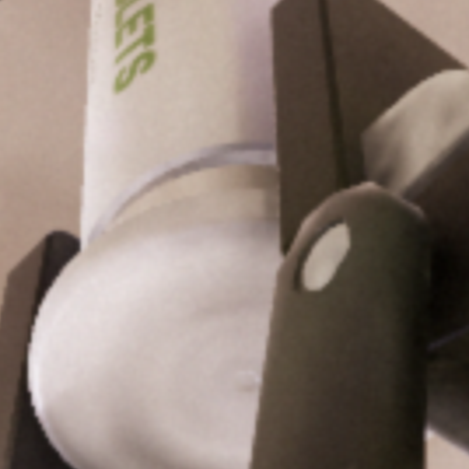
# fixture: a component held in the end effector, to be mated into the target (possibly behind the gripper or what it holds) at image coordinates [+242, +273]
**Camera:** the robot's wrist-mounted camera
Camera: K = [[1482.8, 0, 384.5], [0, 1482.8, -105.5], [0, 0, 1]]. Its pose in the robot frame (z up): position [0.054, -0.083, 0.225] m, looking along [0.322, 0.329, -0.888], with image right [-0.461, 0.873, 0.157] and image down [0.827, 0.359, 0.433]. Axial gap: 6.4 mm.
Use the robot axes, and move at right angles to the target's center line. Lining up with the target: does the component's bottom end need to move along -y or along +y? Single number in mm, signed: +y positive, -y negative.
1.7

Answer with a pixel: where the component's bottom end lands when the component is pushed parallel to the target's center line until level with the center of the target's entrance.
(240, 243)

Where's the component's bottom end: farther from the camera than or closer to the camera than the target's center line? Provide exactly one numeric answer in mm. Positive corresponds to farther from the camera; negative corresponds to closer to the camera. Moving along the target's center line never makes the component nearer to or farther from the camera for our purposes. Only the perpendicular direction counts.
-3.5

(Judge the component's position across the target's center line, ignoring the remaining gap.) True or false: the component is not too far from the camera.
True

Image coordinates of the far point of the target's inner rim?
(254, 386)

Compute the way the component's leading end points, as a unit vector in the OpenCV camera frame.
[-0.09, -0.45, 0.89]

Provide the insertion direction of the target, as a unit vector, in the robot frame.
[0.00, 0.00, -1.00]

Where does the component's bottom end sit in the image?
(245, 290)

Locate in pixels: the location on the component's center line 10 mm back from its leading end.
(246, 373)

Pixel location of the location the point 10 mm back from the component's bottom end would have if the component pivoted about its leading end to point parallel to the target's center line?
(254, 371)

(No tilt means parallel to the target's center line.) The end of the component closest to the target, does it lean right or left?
It leans right.

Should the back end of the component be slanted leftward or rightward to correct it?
It should be slanted rightward.

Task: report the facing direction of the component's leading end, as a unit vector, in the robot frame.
[-0.05, 0.05, -1.00]

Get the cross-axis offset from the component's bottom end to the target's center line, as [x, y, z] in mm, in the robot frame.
[3.1, 1.7, 0.0]

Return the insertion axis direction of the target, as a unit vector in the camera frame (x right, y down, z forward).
[-0.16, -0.43, 0.89]

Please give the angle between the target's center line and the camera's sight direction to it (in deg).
40 degrees

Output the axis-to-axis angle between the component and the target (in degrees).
4 degrees
